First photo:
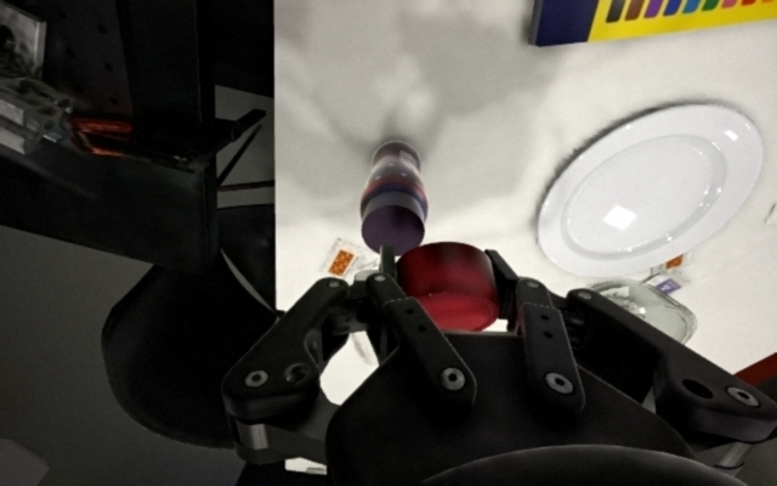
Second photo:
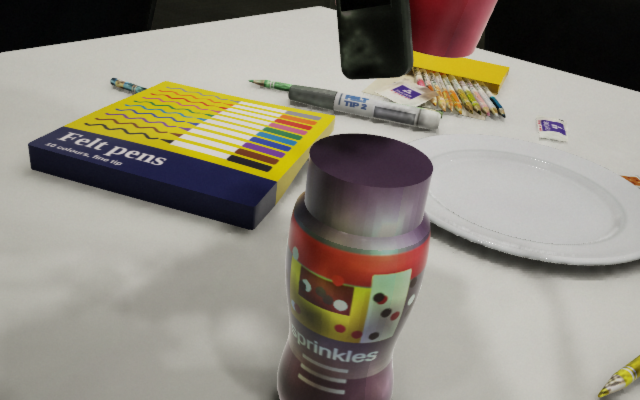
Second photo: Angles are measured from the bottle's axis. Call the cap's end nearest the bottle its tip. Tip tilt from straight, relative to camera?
4° away from the camera.
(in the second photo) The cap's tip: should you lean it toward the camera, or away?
toward
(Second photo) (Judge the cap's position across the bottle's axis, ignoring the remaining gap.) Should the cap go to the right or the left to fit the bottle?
It should go to the left.
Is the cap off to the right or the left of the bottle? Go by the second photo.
It's off to the right.
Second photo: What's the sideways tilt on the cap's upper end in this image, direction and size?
Right, 11°
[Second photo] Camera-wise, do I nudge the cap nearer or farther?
nearer
